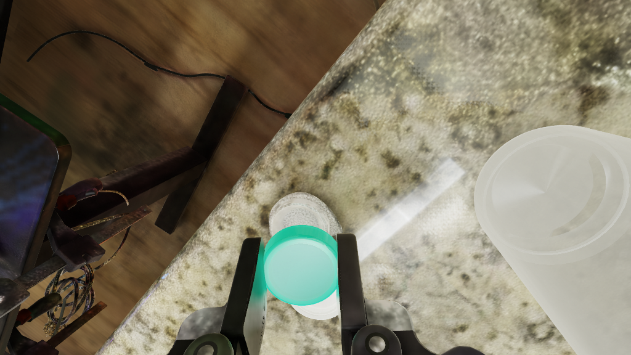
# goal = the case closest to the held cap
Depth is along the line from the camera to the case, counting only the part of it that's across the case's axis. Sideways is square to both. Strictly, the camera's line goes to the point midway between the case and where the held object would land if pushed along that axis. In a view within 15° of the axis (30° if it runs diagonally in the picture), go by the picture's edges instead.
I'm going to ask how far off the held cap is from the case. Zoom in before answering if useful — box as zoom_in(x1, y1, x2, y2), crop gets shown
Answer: zoom_in(240, 140, 420, 320)
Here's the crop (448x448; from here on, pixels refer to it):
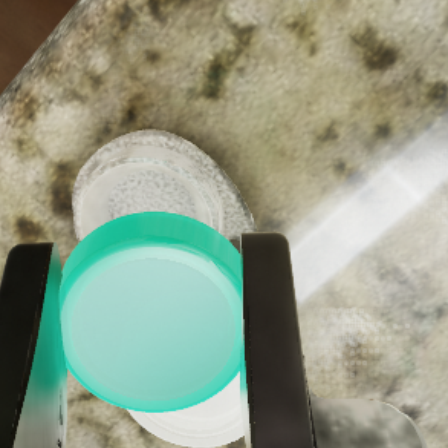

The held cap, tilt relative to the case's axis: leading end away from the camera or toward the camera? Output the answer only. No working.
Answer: away

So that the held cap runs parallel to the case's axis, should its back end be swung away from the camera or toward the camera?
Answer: away

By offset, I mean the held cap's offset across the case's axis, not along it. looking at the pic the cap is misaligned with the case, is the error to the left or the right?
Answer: to the right

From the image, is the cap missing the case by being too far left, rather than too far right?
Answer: No

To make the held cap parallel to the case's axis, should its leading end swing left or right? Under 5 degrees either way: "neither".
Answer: right

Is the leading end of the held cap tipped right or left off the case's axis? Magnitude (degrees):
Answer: left, 8.2 degrees

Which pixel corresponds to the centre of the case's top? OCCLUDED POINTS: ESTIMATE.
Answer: (145, 225)

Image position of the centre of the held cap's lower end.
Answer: (156, 299)

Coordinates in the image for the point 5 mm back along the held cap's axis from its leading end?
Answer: (154, 317)

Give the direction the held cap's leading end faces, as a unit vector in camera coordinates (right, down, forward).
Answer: [0.01, -0.30, 0.96]

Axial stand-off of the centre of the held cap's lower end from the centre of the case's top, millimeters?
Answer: 22.4 mm

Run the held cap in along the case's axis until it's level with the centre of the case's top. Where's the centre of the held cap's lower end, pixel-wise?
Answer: (180, 233)

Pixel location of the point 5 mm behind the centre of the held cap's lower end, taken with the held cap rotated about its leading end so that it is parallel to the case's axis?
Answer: (149, 317)

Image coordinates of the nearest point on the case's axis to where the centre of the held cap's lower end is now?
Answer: (115, 290)
